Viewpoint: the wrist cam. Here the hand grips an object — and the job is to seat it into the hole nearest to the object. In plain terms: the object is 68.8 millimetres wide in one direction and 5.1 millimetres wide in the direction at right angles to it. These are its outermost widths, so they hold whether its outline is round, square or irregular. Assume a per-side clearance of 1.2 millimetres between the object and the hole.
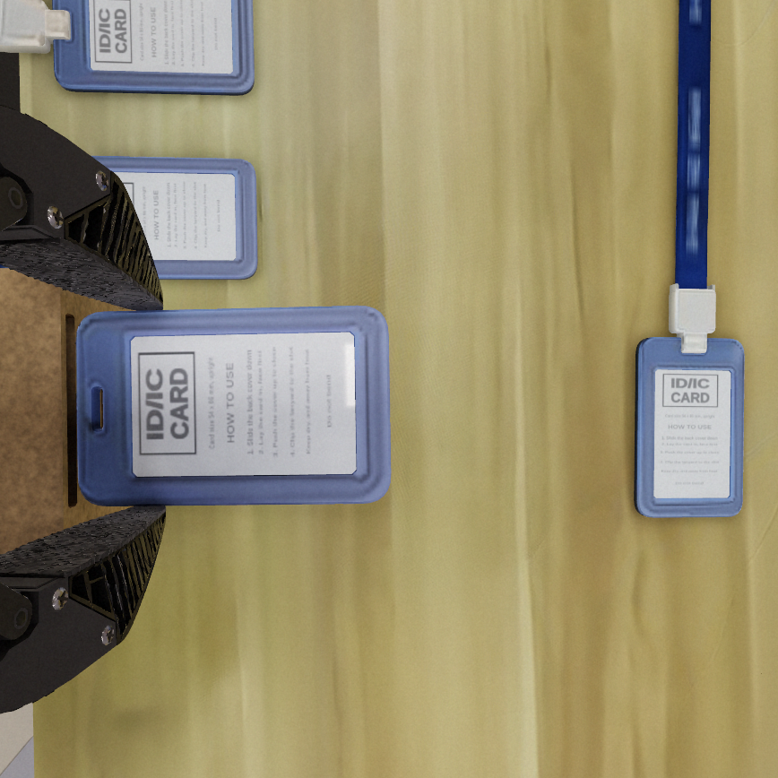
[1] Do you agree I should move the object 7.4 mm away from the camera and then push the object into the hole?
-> Not yet. Swing the object's rear end 6.6° away from the camera, pivoting on its leading end. Then make that move, and guide it straight in.
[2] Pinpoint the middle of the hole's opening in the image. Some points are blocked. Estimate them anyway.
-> [71, 410]
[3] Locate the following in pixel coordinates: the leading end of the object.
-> [79, 409]
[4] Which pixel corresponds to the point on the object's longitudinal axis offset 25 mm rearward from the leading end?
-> [148, 408]
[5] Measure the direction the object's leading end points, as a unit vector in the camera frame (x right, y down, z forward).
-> [-1.00, 0.02, 0.04]
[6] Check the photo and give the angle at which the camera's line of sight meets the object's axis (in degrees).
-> 61.0
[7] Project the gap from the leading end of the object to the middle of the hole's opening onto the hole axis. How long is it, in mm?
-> 5.7 mm
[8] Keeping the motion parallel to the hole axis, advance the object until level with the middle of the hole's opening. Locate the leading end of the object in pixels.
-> [62, 409]
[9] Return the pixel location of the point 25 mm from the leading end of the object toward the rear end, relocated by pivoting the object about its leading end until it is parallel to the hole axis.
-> [151, 408]
